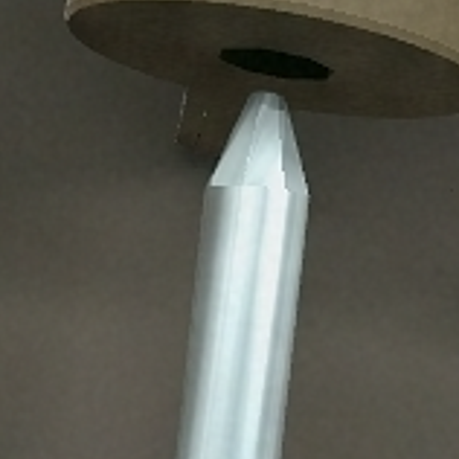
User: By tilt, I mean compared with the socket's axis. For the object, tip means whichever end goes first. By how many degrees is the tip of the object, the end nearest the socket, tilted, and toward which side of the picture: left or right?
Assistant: 4.4° to the left
